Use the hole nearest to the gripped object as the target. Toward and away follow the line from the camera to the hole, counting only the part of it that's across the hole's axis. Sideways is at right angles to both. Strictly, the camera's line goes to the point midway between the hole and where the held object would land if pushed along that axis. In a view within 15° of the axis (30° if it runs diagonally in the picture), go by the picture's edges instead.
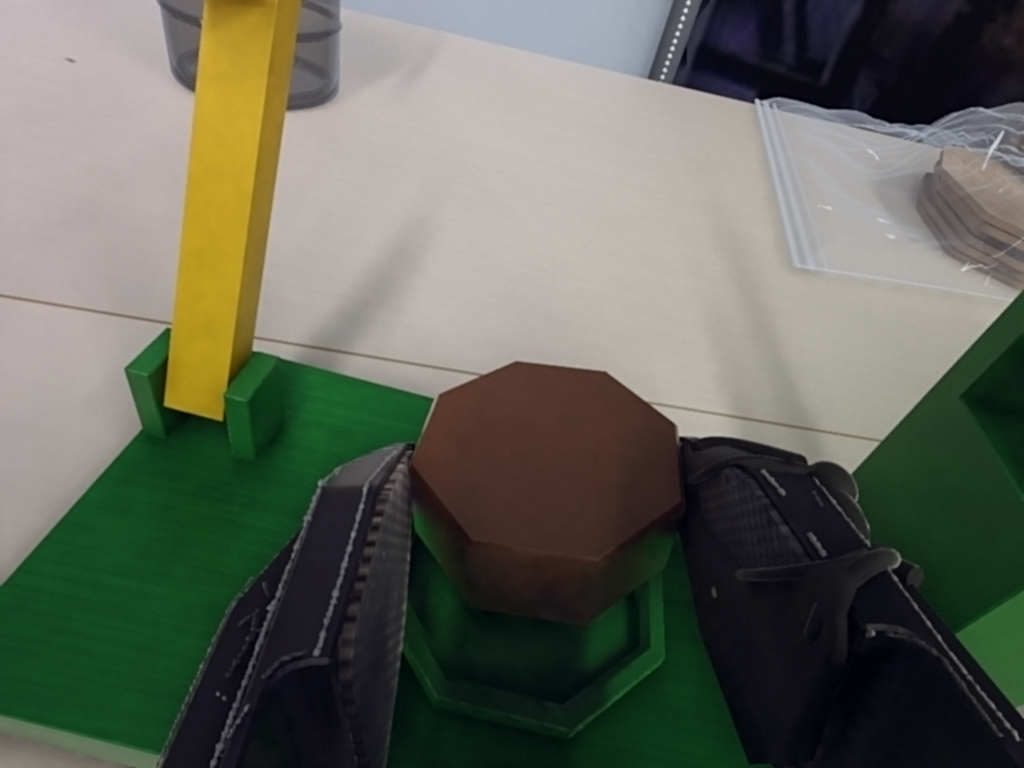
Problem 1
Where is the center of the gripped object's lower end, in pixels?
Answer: [542, 510]
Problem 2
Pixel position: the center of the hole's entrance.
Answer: [527, 565]
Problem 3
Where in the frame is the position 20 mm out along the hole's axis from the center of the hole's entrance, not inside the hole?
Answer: [553, 504]
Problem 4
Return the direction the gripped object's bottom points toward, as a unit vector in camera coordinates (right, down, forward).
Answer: [-0.03, 0.77, 0.64]
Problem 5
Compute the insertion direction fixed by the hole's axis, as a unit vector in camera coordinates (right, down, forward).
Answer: [-0.20, 0.72, 0.66]
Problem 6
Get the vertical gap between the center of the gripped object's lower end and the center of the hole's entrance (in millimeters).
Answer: 10.4 mm
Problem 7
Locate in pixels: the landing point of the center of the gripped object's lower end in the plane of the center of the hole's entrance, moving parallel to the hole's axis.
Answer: [530, 540]
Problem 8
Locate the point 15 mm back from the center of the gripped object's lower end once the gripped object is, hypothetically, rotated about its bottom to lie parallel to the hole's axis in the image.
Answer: [563, 458]
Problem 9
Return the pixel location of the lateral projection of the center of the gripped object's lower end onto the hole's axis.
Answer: [540, 535]
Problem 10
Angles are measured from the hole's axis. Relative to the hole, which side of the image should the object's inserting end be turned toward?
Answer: Left
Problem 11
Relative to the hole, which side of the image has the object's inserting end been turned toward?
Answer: Right
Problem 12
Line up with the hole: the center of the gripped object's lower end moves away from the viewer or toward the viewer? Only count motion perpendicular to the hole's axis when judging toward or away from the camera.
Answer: Toward
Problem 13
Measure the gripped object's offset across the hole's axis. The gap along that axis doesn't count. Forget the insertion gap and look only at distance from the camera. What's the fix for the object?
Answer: Move it toward the camera.
